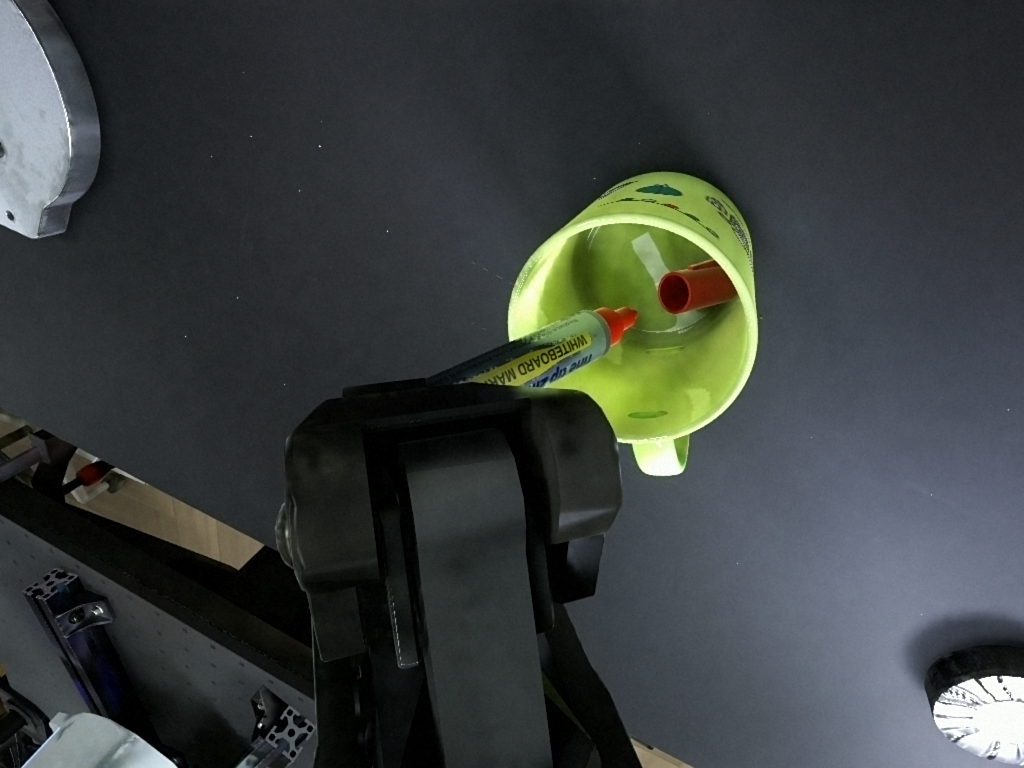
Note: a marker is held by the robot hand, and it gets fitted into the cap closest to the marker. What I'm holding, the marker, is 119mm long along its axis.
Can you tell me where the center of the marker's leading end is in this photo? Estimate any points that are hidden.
(636, 312)

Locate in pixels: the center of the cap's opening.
(673, 293)

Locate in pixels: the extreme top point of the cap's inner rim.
(670, 275)

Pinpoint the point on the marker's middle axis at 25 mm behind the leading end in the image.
(594, 332)

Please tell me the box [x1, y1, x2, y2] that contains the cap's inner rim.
[659, 275, 688, 311]

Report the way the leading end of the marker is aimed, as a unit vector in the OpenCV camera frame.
[0.72, -0.36, 0.59]

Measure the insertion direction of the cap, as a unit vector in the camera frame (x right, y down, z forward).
[0.82, -0.22, 0.52]

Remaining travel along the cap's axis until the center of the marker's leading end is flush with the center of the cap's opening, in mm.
30.5 mm

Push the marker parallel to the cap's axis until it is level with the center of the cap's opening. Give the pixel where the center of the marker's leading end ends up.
(689, 300)

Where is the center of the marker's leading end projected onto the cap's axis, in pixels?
(621, 304)

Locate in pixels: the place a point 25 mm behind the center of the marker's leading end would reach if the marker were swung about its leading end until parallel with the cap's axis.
(587, 322)

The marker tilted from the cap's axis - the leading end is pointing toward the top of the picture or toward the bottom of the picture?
up

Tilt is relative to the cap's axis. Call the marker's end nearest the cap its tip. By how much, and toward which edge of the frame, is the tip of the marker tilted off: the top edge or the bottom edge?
9° toward the top edge

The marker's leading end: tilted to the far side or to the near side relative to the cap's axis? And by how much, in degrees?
6° to the far side

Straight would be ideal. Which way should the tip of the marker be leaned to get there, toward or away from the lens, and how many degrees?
Toward the lens, 6°

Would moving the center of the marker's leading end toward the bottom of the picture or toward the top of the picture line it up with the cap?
up

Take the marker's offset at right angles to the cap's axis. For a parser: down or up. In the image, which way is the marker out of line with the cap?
down

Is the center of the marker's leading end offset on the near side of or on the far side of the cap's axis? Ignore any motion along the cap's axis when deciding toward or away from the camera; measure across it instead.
near side

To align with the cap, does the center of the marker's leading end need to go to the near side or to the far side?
far side
